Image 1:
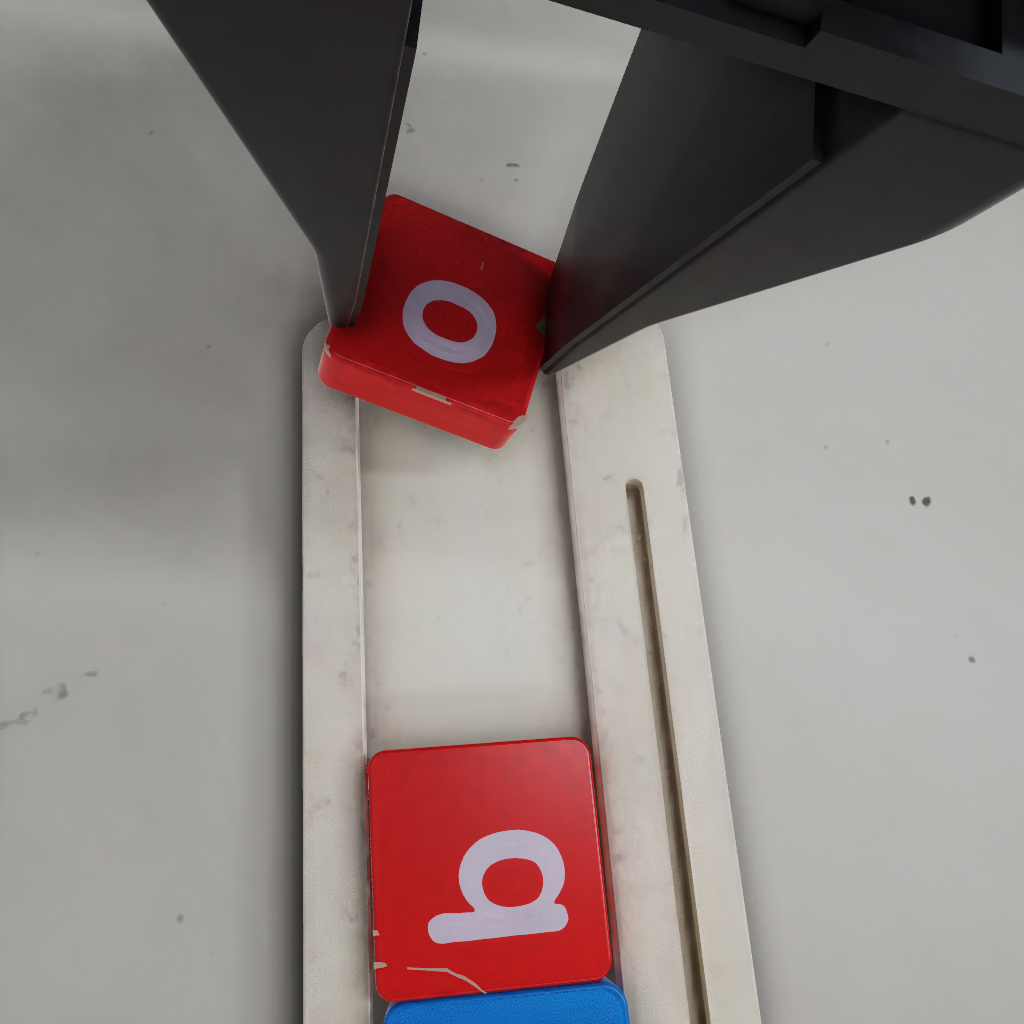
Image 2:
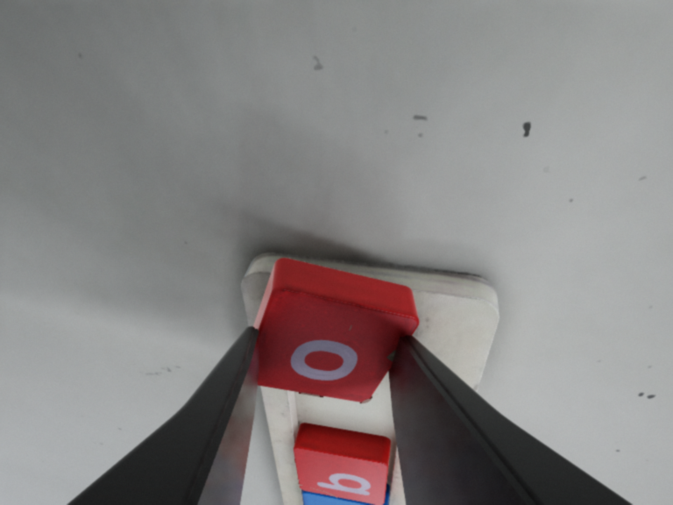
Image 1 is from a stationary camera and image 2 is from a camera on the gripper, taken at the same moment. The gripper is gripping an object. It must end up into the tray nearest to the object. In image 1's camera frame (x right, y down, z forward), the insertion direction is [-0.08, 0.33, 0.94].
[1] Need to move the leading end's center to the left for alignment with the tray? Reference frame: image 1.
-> no
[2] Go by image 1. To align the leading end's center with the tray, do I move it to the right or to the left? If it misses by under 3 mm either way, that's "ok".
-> right
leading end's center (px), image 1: (439, 337)
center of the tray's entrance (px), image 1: (469, 533)
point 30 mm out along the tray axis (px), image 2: (320, 491)
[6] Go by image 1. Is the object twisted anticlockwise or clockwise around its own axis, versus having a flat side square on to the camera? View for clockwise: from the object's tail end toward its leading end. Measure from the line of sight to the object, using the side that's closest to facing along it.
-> anticlockwise
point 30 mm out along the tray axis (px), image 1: (477, 461)
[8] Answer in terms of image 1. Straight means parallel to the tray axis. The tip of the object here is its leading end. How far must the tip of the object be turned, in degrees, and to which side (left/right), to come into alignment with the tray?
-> 13 degrees, right
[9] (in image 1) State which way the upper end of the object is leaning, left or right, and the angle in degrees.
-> Right, 13 degrees
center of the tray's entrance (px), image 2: (343, 384)
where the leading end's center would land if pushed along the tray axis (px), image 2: (330, 304)
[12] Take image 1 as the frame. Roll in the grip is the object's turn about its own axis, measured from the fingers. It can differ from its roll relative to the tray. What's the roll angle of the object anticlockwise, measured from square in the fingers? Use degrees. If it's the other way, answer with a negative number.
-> -13
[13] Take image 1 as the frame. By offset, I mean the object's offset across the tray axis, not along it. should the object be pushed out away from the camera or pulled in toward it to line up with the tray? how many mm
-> pulled in toward the camera, 31.3 mm
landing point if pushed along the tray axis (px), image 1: (439, 353)
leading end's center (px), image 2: (326, 321)
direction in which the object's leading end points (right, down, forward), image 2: [-0.04, -0.63, 0.78]
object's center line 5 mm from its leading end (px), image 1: (446, 321)
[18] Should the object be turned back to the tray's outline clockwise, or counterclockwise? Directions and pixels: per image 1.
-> counterclockwise
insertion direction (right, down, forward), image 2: [0.19, -0.63, 0.76]
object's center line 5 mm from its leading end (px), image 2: (326, 337)
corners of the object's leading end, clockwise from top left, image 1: (377, 224), (550, 297), (504, 455), (313, 381)
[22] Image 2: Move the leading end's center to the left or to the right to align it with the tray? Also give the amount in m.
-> 0.0082 m right
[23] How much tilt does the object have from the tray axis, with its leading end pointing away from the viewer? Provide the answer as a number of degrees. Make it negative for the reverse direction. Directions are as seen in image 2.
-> +3
